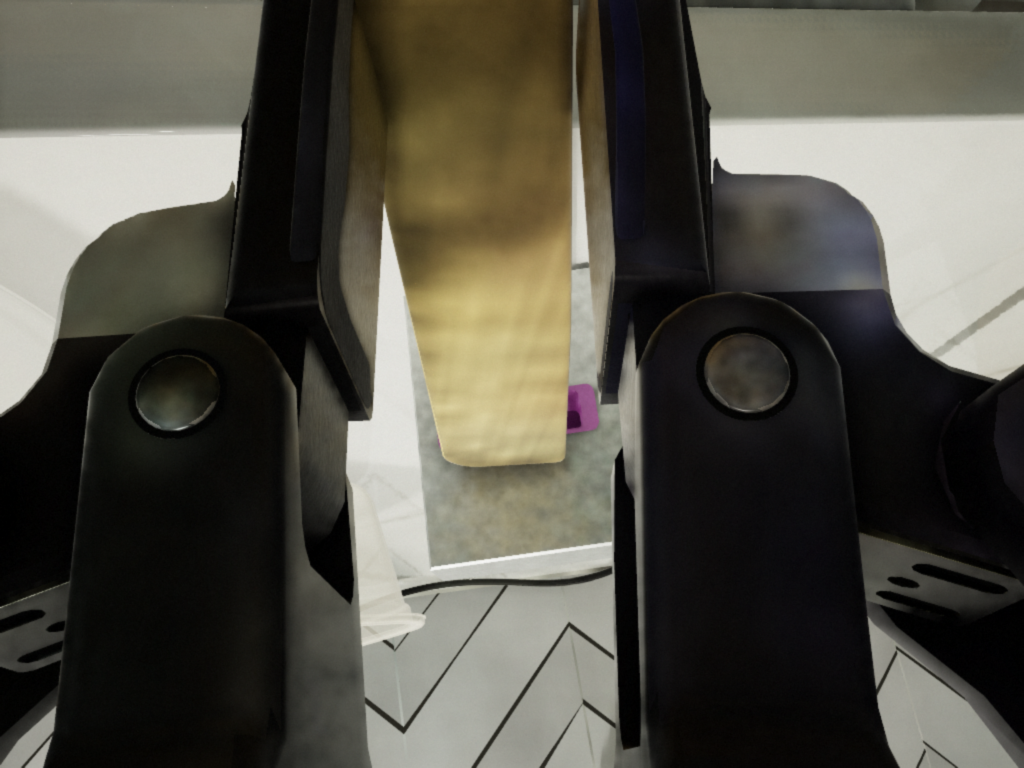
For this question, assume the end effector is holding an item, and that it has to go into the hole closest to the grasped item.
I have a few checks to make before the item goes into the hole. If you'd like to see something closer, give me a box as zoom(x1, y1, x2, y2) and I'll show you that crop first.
zoom(390, 240, 700, 550)
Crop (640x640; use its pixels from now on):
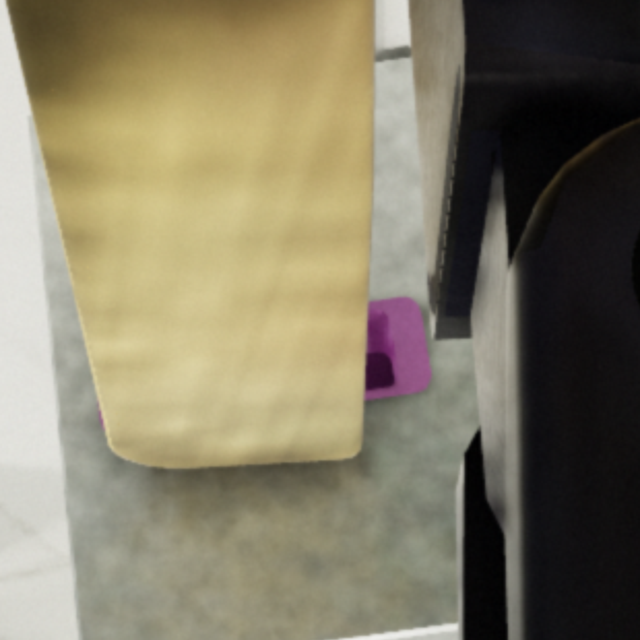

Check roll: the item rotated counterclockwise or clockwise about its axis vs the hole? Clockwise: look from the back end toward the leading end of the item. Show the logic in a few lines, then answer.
Across its leading end, its midline runs from [147, 444] to [319, 439]
Matched to the hole, that would run from [147, 452] to [318, 431]
So it's rolled about 5° clockwise
=> Clockwise

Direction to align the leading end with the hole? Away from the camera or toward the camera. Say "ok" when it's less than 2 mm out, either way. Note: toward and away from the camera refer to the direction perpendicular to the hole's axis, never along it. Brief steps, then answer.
Leading end at [233, 442], hole at [260, 366]
Gap along the axis ≈ 0.8 mm
Pushed straight in, it lands at [234, 443]
Its miss has a component of 66.1 px toward the camera
Scale that way ≈ 8.14 px/mm
Offset = 66.1 / 8.14 = 8.1 mm
=> Away

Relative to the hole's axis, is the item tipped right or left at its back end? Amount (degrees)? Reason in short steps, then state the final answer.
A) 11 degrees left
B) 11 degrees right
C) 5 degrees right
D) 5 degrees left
Leading end at [233, 442]
50 mm back along its center line: [230, 301]
If it were straight, that would be at [184, 307]
The difference has a component of 46.0 px right
At about 10.82 px/mm, that's 46.0 / 10.82 = 4.3 mm
Its back end leans asin(4.3 / 50) = 5° that way, so its leading end points left
=> C

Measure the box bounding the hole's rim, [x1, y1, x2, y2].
[123, 307, 400, 424]

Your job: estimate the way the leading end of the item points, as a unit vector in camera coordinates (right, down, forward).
[0.00, 0.33, 0.94]

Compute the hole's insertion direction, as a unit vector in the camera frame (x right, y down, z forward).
[0.08, 0.32, 0.94]

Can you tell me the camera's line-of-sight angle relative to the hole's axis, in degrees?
17 degrees
